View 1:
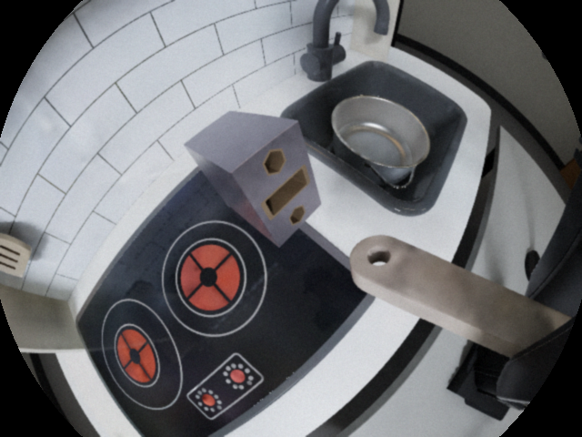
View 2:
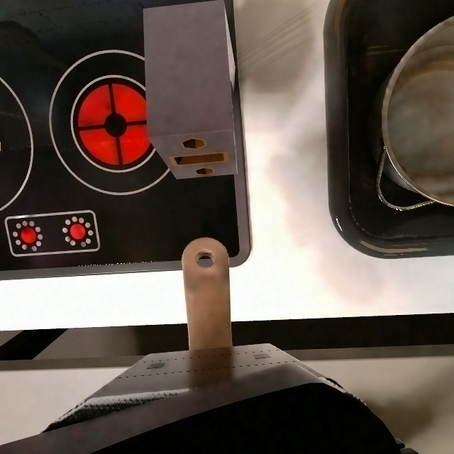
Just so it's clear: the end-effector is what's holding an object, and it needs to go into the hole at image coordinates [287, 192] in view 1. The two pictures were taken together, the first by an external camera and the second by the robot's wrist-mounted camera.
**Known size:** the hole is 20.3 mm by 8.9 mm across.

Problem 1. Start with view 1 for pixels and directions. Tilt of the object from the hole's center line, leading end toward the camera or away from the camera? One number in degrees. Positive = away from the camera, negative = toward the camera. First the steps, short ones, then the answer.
If it were straight, the object would be seen about 75° from end-on
It's seen about 63° from end-on
Its rear end leans 75 - 63 = 12° toward the camera, so its leading end points away from the camera
So: 12
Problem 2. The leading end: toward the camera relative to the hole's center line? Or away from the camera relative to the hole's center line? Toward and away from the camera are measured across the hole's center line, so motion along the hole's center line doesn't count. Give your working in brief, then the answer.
View 1: leading end at (356, 252), hole at (287, 192)
View 2: leading end at (204, 240), hole at (199, 159)
Let g be the gap along the axis, d the offset away from view 1's camera, and s the offset downward in view 1
s ≈ 6.3 mm
In view 1 it looks 31.4 mm out along the axis: 0.77 g + 0.64 d - 0.03 s = 31.4
In view 2 it looks -0.2 mm across the axis (right is positive): 0.51 d - 0.86 s = -0.2
Solving: g = 32.5 mm, d = 10.2 mm
So: away
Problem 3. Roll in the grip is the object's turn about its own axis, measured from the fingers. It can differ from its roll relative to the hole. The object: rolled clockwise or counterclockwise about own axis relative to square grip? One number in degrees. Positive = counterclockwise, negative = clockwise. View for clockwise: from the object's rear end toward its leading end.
-3
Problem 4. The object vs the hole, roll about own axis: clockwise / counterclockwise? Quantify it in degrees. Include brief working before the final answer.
Across its leading end, its midline runs from (347, 262) to (364, 243)
Matched to the hole, that would run from (347, 264) to (363, 242)
So it's rolled about 9° clockwise
So: 9° clockwise
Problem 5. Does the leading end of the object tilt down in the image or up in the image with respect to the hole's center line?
down
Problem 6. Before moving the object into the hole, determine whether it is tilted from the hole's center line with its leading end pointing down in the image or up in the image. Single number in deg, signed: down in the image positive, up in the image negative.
7
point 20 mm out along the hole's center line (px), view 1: (327, 214)
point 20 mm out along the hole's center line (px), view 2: (202, 205)
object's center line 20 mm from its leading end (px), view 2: (206, 285)
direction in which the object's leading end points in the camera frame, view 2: [-0.09, -0.91, 0.40]
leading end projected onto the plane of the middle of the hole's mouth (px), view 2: (199, 169)
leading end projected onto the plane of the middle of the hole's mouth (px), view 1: (292, 212)
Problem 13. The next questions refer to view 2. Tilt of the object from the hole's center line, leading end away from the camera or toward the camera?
away
